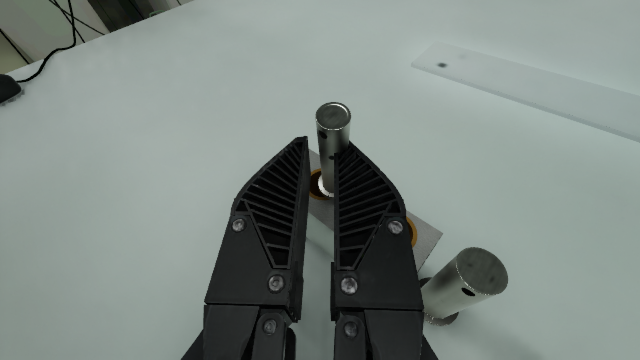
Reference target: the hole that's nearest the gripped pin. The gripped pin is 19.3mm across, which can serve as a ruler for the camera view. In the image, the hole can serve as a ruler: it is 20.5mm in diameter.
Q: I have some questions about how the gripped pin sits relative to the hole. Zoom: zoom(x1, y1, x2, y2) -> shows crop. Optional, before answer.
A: zoom(240, 70, 410, 240)
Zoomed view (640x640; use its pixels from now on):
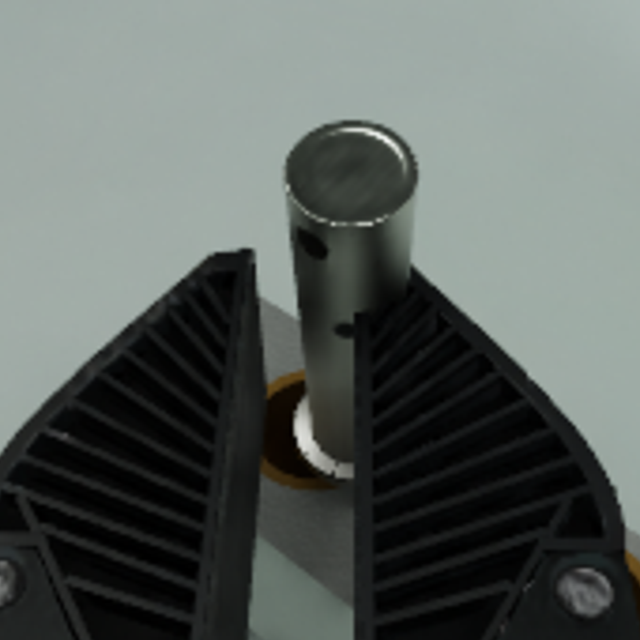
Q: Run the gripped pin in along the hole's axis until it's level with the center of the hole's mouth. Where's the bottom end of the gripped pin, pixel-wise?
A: (354, 444)
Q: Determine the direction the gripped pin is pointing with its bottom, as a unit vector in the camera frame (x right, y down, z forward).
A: [0.06, 0.42, 0.90]
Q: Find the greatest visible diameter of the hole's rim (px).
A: 124 px
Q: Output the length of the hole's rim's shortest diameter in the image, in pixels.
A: 100 px
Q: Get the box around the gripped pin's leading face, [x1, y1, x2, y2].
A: [293, 378, 414, 488]
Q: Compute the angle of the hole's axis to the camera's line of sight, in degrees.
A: 36 degrees
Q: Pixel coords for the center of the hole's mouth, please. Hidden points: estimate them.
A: (315, 427)
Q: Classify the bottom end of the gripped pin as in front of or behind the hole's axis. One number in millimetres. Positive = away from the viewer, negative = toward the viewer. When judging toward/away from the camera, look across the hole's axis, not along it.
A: -3.9
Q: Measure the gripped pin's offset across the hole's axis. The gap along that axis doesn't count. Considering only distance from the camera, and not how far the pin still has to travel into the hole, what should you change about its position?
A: Move it farther from the camera
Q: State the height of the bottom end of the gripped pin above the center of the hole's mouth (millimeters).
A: 3.6 mm
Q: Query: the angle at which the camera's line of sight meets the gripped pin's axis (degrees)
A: 24 degrees
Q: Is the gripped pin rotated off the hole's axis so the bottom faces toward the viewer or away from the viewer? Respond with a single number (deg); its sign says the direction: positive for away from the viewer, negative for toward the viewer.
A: 11
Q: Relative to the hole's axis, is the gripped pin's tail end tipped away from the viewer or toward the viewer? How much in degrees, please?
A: toward, 11 degrees
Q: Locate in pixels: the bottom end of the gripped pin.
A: (353, 431)
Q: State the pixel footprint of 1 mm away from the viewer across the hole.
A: 4.9
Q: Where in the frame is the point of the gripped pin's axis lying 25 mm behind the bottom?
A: (352, 357)
